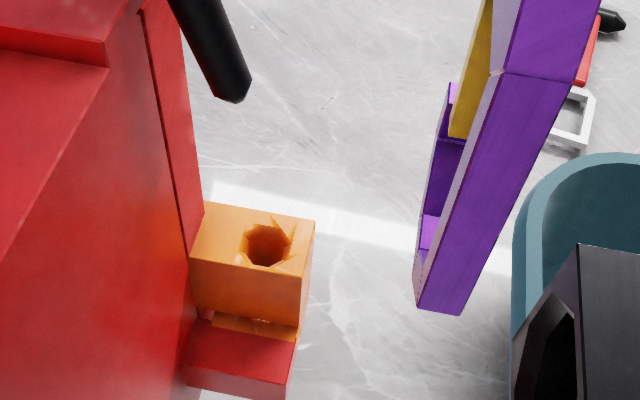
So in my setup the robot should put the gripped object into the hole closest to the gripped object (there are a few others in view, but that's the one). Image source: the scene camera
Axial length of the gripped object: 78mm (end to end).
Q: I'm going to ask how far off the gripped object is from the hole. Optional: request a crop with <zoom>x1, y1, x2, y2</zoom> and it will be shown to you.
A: <zoom>20, 0, 400, 380</zoom>
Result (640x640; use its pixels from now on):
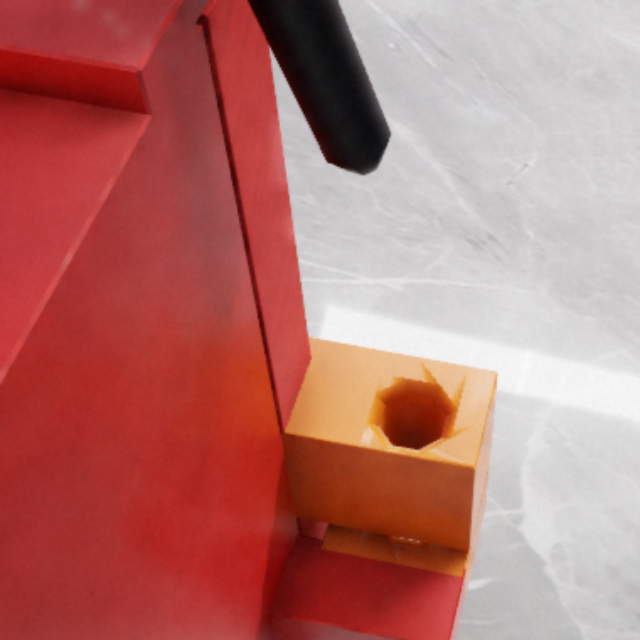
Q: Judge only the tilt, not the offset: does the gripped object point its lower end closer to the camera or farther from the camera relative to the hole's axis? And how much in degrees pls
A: 5 degrees farther
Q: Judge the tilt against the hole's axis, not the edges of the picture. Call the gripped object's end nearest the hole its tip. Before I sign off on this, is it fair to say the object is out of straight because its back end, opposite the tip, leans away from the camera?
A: No
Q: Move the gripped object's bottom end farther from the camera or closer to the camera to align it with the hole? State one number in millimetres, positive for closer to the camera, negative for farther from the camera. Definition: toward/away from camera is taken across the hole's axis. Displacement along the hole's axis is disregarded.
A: +1
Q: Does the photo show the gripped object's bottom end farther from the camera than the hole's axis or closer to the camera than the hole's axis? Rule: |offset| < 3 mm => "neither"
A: neither
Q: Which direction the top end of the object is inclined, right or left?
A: It is inclined to the left.
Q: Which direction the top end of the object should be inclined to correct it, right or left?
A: It should be inclined to the right.
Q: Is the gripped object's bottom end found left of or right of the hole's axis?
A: left
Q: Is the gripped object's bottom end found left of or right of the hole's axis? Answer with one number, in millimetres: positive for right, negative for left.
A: -4
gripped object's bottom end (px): [366, 163]
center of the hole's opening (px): [412, 415]
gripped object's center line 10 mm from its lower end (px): [336, 97]
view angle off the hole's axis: 32 degrees
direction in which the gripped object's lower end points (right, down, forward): [0.18, 0.50, 0.85]
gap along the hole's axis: 47 mm
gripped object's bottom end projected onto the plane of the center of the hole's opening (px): [381, 410]
